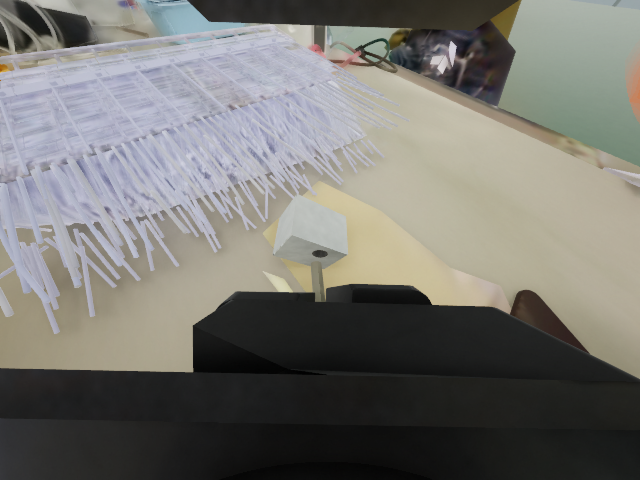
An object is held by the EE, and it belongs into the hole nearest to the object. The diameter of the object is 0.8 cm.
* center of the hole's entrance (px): (319, 253)
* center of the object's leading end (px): (315, 263)
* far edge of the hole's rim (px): (319, 257)
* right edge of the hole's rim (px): (326, 254)
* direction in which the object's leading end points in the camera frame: [-0.09, -0.84, 0.54]
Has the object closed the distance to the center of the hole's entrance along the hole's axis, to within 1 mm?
no
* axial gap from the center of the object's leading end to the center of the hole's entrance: 10 mm
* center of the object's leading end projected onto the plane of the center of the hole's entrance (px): (316, 252)
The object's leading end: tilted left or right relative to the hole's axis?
left
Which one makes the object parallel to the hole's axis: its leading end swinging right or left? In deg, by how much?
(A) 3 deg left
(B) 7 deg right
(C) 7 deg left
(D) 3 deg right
B
